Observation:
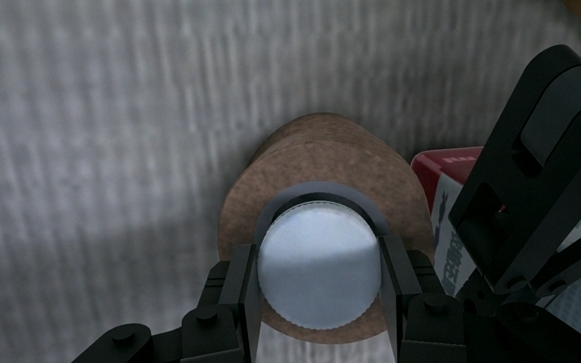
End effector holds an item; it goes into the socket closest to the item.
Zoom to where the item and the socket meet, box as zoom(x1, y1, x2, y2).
zoom(220, 123, 460, 363)
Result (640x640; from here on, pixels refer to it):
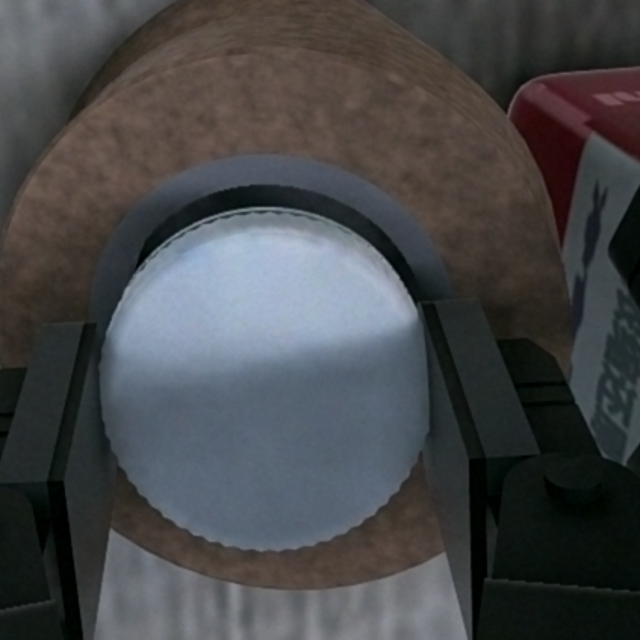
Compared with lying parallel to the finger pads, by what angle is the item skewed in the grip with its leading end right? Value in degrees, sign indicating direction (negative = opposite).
0.3
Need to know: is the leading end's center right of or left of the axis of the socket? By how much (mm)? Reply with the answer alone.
0 mm
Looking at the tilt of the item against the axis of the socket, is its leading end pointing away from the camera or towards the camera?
away
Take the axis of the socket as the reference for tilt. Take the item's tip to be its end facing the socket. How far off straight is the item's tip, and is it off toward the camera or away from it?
10.9°, away from the camera
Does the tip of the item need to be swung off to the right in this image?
Yes.
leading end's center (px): (266, 362)
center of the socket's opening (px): (271, 334)
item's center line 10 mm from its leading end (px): (266, 385)
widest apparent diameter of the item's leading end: 315 px
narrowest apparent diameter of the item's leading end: 306 px
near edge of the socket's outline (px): (317, 191)
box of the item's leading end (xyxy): [108, 207, 422, 514]
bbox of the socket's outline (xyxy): [119, 184, 427, 476]
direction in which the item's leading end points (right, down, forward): [0.05, -0.12, 0.99]
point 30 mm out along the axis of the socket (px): (236, 441)
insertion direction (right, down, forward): [0.18, -0.27, 0.95]
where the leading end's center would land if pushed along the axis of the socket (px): (275, 334)
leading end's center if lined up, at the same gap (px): (261, 362)
